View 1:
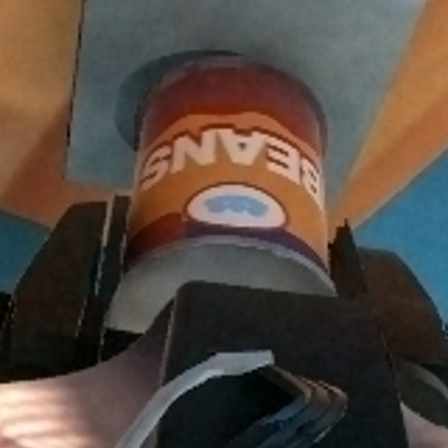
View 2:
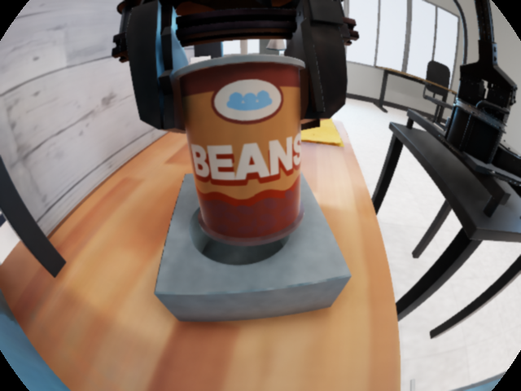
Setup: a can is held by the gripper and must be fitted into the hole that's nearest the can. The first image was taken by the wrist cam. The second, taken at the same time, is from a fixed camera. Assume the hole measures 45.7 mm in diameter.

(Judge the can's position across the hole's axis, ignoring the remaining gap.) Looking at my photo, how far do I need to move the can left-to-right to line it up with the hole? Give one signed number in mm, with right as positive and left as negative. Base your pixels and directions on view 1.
-5.1 mm
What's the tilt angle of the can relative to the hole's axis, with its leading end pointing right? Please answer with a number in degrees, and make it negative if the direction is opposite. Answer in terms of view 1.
1
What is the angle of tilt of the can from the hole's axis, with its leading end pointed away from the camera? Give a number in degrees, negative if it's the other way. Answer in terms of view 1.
11
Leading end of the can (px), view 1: (230, 134)
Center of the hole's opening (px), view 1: (209, 117)
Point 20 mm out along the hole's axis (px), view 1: (206, 184)
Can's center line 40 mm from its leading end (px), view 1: (225, 258)
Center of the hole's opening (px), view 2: (239, 221)
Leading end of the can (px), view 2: (250, 211)
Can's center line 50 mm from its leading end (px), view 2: (240, 88)
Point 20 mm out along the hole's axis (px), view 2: (236, 184)
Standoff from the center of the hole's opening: 4.9 mm
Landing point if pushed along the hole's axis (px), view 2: (251, 219)
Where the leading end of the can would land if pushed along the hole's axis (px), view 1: (230, 118)
